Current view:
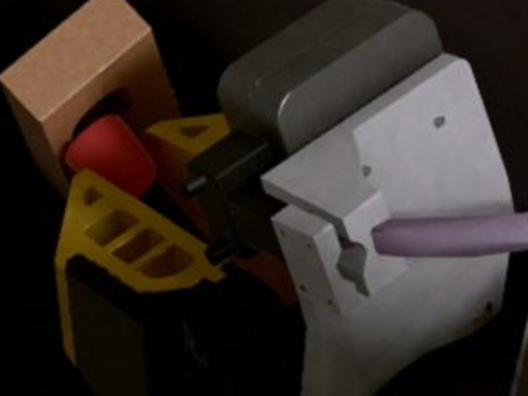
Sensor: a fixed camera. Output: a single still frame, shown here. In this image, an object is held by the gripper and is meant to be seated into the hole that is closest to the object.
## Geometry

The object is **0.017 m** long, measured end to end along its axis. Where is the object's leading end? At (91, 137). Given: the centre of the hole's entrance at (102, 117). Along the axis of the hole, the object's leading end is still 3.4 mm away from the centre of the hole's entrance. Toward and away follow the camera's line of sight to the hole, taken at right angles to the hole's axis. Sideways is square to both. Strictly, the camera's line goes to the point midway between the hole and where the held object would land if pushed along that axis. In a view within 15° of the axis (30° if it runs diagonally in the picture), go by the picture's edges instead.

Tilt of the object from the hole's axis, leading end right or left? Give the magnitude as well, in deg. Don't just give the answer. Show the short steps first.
Leading end at (91, 137)
10 mm back along its center line: (118, 168)
If it were straight, that would be at (119, 167)
The difference has a component of 1.5 px left
At about 4.37 px/mm, that's 1.5 / 4.37 = 0.3 mm
Its tail end leans asin(0.3 / 10) = 2° that way, so its leading end points right
=> 2 deg right
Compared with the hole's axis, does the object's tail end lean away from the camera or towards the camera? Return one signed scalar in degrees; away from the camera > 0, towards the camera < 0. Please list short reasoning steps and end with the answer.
Leading end at (91, 137)
10 mm back along its center line: (118, 168)
If it were straight, that would be at (119, 167)
The difference has a component of 0.9 px away from the camera
At about 1.62 px/mm, that's 0.9 / 1.62 = 0.6 mm
Its tail end leans asin(0.6 / 10) = 3° that way, so its leading end points towards the camera
=> +3
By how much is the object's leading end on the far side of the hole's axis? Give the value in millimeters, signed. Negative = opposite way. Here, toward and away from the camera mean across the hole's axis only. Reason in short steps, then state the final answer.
Leading end at (91, 137), hole at (102, 117)
Gap along the axis ≈ 3.4 mm
Pushed straight in, it lands at (82, 127)
Its miss has a component of 6.8 px towards the camera
Scale that way ≈ 1.66 px/mm
Offset = 6.8 / 1.66 = 4.1 mm
=> -4.1
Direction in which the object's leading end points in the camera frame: [-0.62, -0.71, 0.34]
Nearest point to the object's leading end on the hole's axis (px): (112, 127)
